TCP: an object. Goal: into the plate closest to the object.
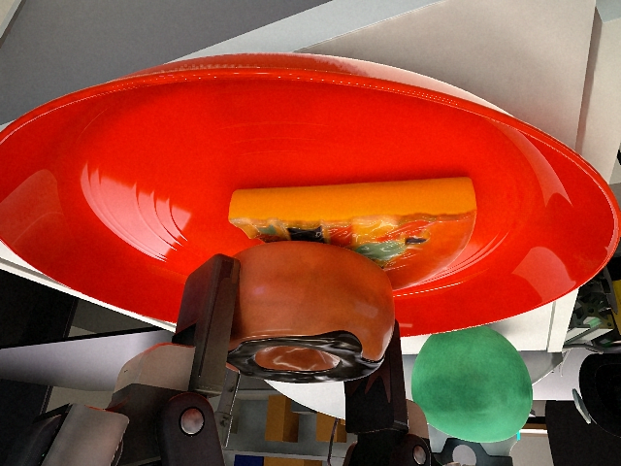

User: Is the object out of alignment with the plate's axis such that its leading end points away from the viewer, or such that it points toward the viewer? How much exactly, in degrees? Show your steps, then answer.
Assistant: If it were straight, the object would be seen about 70° from end-on
It's seen about 64° from end-on
Its back end leans 70 - 64 = 6° toward the viewer, so its leading end points away from the viewer
Answer: 6 deg away
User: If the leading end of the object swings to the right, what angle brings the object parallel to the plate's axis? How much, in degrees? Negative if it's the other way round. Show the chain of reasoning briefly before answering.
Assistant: Leading end at [300, 286]
20 mm back along its center line: [297, 345]
If it were straight, that would be at [296, 347]
The difference has a component of 0.9 px to the right
At about 3.23 px/mm, that's 0.9 / 3.23 = 0.3 mm
Its back end leans asin(0.3 / 20) = 1° that way, so its leading end points to the left
Answer: +1
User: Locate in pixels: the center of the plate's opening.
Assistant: [299, 277]
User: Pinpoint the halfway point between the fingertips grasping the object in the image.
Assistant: [302, 282]
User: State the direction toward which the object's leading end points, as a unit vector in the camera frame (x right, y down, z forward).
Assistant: [0.04, -0.84, 0.55]
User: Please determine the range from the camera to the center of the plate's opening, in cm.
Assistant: 14.8 cm
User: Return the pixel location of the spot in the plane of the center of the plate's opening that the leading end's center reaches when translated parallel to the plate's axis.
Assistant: [301, 275]
